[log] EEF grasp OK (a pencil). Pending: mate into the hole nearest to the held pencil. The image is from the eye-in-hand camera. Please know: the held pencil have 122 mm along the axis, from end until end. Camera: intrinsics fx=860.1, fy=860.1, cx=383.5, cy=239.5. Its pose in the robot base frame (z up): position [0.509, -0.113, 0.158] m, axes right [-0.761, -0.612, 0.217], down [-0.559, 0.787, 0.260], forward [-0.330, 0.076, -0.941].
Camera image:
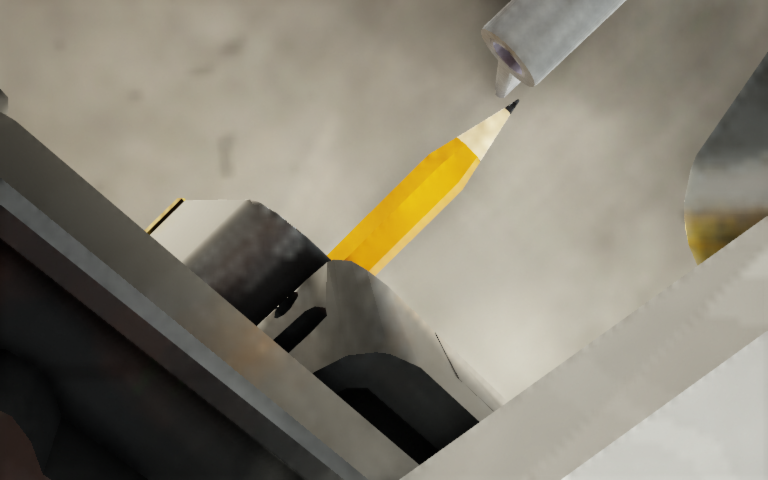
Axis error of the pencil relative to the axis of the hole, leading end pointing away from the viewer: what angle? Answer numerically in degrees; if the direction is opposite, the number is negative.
-0.8

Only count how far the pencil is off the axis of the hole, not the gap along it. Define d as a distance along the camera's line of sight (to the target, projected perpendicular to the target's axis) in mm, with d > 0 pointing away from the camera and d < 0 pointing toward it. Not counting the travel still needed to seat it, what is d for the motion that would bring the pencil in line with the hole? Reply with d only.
7.3

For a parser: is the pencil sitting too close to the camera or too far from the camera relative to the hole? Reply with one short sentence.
It is too close to the camera.

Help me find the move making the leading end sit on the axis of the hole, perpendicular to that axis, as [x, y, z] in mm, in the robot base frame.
[3.5, -0.6, -8.8]

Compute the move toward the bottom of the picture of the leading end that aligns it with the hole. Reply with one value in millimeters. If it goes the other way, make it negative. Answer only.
-6.1

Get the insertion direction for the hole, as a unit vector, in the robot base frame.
[-0.16, -0.99, 0.00]

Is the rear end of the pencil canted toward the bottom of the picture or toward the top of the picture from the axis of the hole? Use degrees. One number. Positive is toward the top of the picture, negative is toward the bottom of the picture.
-1.3

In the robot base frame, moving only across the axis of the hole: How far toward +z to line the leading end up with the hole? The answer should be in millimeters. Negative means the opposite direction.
-8.8

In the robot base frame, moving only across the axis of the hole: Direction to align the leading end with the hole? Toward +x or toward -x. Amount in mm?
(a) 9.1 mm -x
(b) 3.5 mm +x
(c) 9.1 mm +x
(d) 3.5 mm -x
b

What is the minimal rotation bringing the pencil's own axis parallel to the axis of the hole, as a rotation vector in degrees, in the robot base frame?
[0, 0, -2]

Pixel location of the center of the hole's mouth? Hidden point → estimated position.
(507, 58)

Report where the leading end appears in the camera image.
(518, 99)

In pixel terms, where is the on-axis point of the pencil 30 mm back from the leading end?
(382, 234)

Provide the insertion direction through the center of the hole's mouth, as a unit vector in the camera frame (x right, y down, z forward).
[0.73, -0.69, -0.02]

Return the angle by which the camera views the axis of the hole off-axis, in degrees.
77.3°

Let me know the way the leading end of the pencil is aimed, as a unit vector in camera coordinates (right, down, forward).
[0.71, -0.70, -0.04]

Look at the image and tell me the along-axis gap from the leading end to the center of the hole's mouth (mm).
4.8 mm

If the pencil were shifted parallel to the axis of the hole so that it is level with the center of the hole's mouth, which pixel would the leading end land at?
(541, 78)

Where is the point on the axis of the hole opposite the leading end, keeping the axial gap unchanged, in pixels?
(486, 78)

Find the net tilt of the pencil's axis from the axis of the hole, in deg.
1.6°
